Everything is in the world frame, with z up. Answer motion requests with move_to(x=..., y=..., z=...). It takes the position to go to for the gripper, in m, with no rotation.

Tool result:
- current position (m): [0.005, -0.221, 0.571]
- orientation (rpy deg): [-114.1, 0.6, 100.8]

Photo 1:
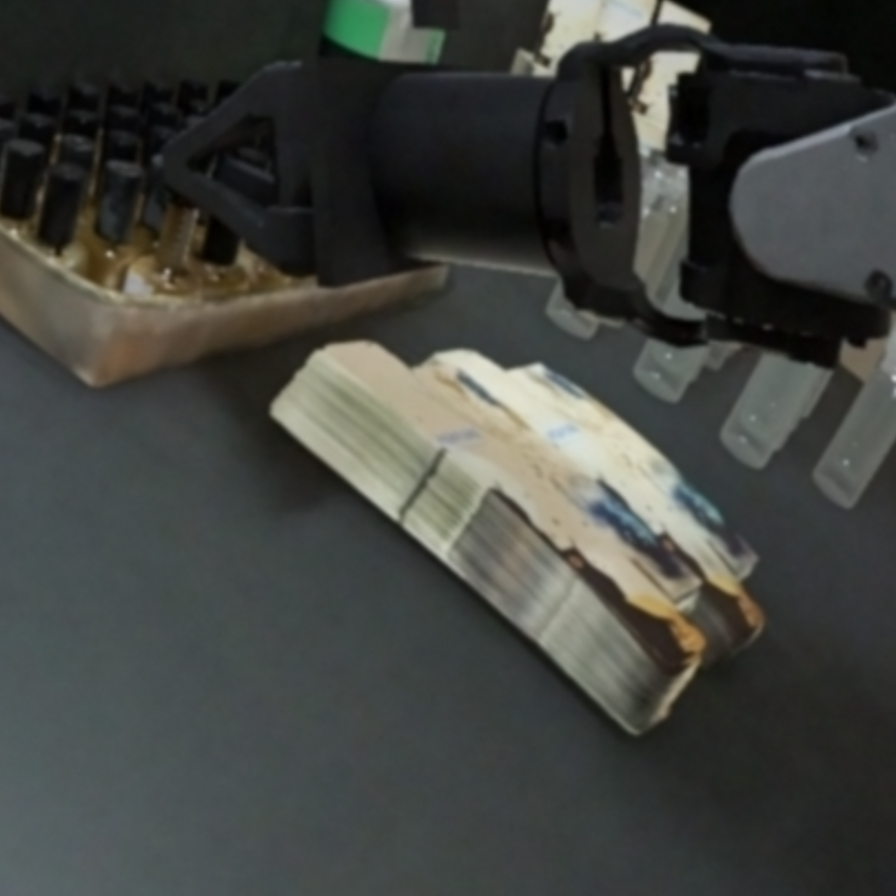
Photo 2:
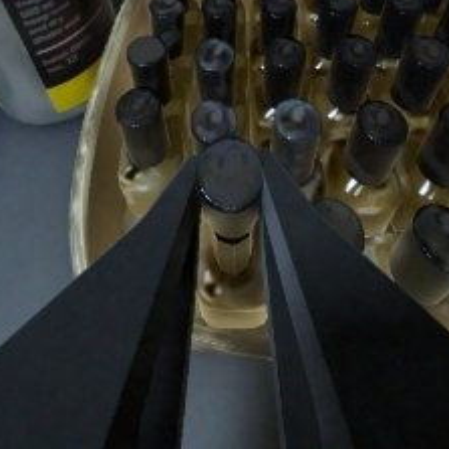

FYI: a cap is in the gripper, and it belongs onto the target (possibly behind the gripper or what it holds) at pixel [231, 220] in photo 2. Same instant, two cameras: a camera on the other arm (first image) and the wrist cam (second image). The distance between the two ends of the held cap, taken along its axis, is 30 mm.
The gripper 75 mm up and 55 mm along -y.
move_to(x=0.005, y=-0.276, z=0.646)
